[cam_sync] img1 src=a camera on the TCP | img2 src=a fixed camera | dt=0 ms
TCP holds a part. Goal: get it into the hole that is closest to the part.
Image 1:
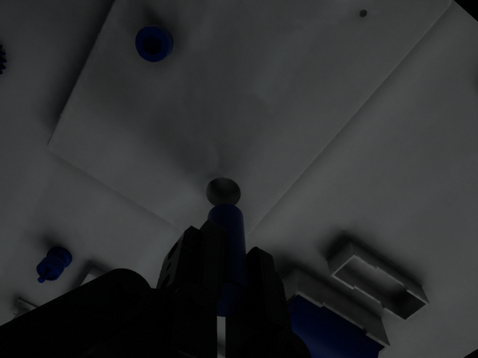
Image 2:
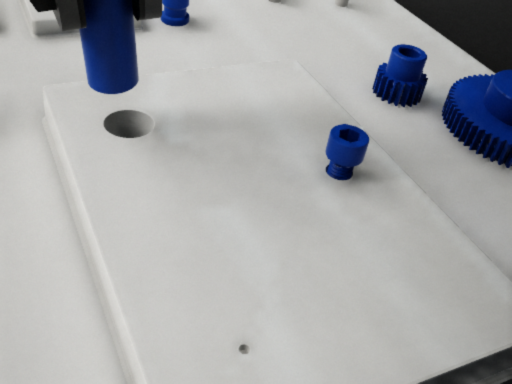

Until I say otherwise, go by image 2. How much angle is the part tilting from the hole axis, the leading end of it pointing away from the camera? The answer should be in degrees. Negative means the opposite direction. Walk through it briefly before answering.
Leading end at [113, 80]
20 mm back along its center line: [106, 24]
If it were straight, that would be at [111, 21]
The difference has a component of 2.4 px towards the camera
At about 1.47 px/mm, that's 2.4 / 1.47 = 1.6 mm
Its rear end leans asin(1.6 / 20) = 5° that way, so its leading end points away from the camera
Final answer: 5

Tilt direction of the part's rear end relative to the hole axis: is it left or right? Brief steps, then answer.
Leading end at [113, 80]
20 mm back along its center line: [106, 24]
If it were straight, that would be at [111, 21]
The difference has a component of 5.1 px left
At about 3.45 px/mm, that's 5.1 / 3.45 = 1.5 mm
Its rear end leans asin(1.5 / 20) = 4° that way, so its leading end points right
Final answer: Left
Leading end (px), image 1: [225, 218]
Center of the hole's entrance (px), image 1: [223, 193]
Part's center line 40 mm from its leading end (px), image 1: [225, 280]
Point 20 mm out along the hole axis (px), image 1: [217, 215]
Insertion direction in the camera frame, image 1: [0.08, -0.45, 0.89]
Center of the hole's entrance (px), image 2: [129, 123]
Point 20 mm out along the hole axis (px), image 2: [128, 71]
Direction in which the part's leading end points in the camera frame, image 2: [-0.07, 0.70, 0.71]
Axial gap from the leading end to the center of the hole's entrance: 16.4 mm
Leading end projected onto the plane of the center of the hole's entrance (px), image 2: [114, 122]
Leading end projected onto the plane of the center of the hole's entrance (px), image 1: [229, 200]
